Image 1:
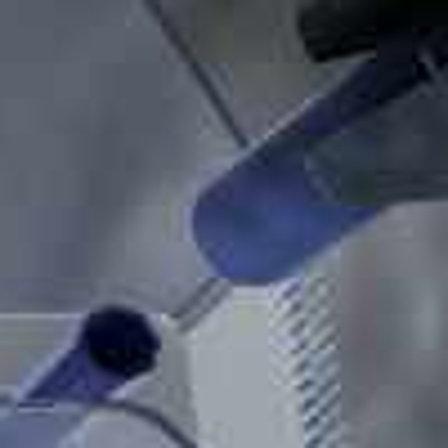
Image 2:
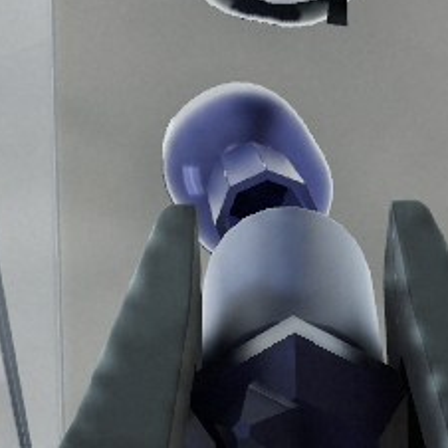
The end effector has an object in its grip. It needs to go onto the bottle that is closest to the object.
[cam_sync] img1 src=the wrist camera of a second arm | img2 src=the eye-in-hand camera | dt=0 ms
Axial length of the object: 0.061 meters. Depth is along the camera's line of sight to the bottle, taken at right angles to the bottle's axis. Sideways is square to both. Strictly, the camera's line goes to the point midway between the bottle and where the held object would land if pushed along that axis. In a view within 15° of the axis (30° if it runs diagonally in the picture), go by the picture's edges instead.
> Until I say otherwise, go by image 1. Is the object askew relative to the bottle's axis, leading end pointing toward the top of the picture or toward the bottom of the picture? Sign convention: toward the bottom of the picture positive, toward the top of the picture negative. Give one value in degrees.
-6
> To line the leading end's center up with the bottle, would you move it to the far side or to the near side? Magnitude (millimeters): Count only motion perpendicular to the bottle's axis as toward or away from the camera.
1.3 mm to the near side
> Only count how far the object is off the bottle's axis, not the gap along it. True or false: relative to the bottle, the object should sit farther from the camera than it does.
False
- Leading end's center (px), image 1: (250, 227)
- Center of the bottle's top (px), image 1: (119, 343)
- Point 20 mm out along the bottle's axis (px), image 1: (183, 281)
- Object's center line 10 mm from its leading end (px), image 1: (298, 191)
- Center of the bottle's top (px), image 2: (268, 223)
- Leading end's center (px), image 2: (287, 285)
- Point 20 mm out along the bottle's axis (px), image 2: (278, 248)
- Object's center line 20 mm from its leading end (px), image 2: (290, 341)
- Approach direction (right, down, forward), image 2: [-0.09, -0.07, 0.99]
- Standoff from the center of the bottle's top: 35.0 mm
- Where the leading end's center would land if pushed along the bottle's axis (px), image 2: (268, 235)
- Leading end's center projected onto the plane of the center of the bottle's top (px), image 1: (128, 343)
